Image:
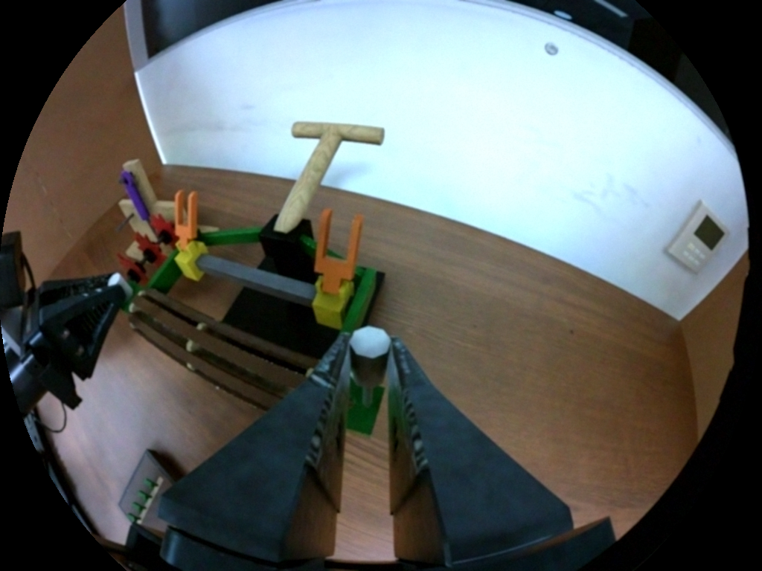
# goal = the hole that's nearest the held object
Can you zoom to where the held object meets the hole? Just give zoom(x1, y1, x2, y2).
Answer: zoom(310, 330, 410, 430)
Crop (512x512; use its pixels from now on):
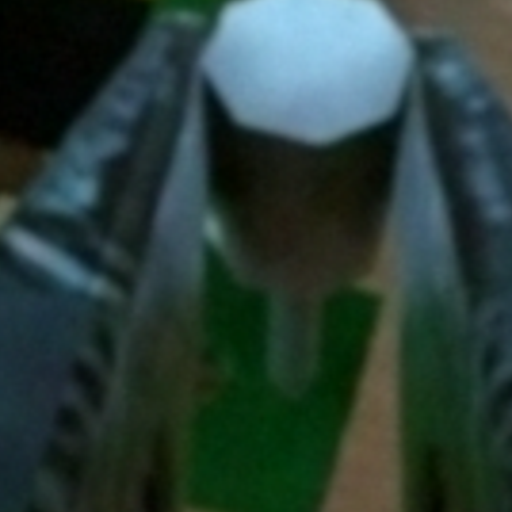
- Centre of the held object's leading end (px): [290, 391]
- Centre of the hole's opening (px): [200, 371]
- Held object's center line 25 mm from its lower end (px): [297, 269]
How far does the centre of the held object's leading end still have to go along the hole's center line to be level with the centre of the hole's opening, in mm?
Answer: Hard to tell from nearly end-on: about 0 to 13 mm. A look from the side would help.
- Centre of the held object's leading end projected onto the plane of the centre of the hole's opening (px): [290, 396]
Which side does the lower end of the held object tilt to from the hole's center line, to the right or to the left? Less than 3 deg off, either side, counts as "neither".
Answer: neither
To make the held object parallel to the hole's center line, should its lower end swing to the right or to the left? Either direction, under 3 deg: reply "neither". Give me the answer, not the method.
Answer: neither
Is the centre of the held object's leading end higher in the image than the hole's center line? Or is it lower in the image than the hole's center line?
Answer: Lower
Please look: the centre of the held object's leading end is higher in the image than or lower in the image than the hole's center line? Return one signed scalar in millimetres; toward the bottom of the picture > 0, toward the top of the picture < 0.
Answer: 2.4
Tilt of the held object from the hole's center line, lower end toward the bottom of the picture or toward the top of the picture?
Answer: Down
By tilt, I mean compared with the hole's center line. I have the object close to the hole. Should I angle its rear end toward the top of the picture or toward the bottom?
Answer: Bottom
